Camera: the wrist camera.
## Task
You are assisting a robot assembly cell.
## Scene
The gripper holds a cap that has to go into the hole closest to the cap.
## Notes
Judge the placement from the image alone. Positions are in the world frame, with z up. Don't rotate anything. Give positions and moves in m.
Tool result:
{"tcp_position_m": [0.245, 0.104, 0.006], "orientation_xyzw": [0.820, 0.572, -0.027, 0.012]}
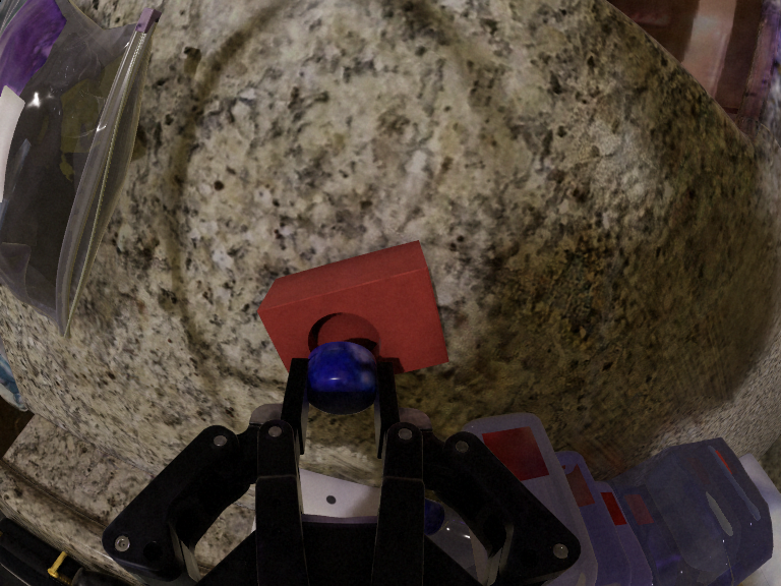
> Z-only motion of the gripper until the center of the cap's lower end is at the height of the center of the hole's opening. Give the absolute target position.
[0.245, 0.104, -0.004]
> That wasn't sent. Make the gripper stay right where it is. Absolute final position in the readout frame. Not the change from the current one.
[0.245, 0.104, 0.006]
